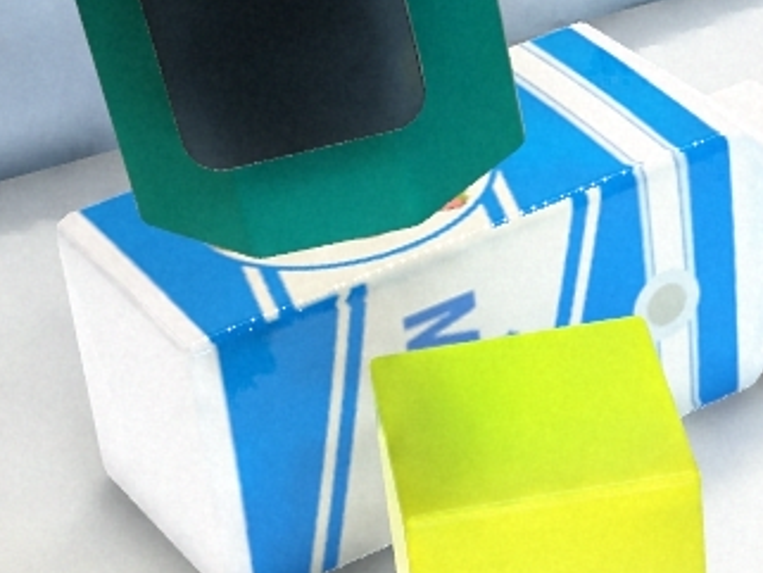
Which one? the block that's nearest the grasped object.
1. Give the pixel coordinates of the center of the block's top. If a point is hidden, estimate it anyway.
(528, 412)
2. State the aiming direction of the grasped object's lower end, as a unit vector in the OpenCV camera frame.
[0.16, 0.78, 0.61]
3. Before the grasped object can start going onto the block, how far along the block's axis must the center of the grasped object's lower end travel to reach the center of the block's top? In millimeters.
23.8 mm
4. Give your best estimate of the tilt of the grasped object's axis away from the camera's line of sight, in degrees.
60
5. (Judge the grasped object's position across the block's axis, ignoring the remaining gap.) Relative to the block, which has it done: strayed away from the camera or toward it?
away
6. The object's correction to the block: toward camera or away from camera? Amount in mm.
Toward camera, 15.5 mm.
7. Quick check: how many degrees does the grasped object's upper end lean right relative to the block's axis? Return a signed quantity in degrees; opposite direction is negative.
-5
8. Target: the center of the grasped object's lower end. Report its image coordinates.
(330, 146)
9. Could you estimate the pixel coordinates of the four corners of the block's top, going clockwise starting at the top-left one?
(364, 353), (645, 309), (704, 475), (401, 524)
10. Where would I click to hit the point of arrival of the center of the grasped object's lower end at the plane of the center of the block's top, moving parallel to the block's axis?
(358, 345)
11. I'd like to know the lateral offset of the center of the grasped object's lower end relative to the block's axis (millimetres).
22.4
